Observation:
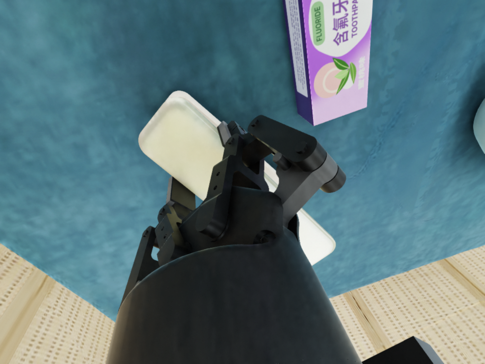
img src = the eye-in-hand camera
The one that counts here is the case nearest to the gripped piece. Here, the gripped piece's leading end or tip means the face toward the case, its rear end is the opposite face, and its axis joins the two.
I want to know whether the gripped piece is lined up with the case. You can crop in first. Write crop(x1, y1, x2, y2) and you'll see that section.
crop(20, 0, 310, 290)
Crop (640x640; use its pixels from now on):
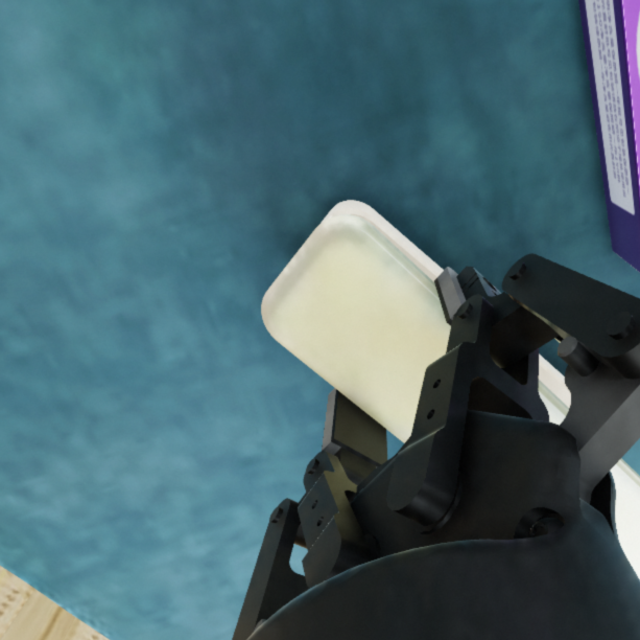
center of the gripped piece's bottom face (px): [503, 437]
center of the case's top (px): [482, 377]
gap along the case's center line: 53 mm
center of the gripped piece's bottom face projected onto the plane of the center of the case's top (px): [479, 370]
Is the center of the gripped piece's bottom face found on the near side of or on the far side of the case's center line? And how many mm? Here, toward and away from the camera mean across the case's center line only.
4 mm to the near side
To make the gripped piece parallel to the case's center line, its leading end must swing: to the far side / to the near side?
near side
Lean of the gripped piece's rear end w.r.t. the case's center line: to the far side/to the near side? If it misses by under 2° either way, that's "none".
near side
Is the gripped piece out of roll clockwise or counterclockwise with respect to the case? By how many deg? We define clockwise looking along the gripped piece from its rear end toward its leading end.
0°
